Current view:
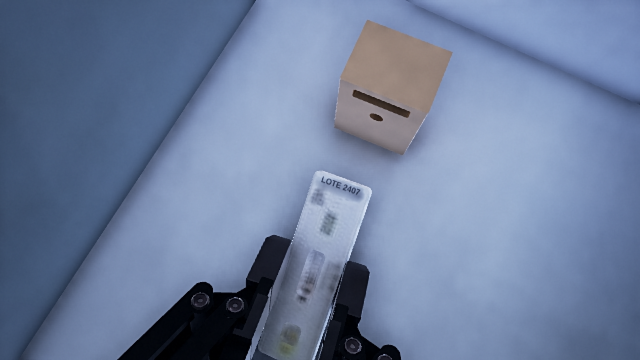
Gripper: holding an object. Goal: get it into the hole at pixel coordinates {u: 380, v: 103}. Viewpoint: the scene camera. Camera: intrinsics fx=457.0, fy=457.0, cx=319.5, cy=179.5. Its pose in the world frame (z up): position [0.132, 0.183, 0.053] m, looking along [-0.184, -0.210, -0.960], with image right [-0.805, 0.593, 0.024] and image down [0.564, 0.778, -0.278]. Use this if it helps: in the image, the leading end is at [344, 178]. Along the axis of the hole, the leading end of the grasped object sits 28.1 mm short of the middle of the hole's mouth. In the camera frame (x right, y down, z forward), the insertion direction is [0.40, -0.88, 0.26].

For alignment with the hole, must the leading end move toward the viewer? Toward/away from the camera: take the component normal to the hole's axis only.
Yes
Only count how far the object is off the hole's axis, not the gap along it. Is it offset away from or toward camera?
Away
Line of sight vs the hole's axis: 63°
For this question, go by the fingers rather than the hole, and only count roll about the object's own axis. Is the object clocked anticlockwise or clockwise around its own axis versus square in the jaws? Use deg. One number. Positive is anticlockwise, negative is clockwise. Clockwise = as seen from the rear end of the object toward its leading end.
11
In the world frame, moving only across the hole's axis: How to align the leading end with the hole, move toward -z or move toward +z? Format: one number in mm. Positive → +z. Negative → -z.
5.0
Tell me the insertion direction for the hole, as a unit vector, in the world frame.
[-0.86, -0.50, 0.00]
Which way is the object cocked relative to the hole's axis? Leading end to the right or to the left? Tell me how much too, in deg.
Left, 5°
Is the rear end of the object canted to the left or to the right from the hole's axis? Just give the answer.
Right
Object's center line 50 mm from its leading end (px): [298, 314]
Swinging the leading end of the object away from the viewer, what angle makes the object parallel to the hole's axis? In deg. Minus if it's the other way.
22
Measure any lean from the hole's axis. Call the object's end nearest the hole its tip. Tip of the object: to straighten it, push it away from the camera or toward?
Away
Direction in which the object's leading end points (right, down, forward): [0.31, -0.94, -0.11]
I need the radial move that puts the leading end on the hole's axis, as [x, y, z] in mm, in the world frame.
[-0.7, 1.2, 5.0]
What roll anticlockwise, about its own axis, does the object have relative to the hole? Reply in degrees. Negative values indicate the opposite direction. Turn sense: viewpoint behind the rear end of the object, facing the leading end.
10
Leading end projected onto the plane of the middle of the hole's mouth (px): [375, 108]
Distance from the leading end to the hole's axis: 5.2 mm
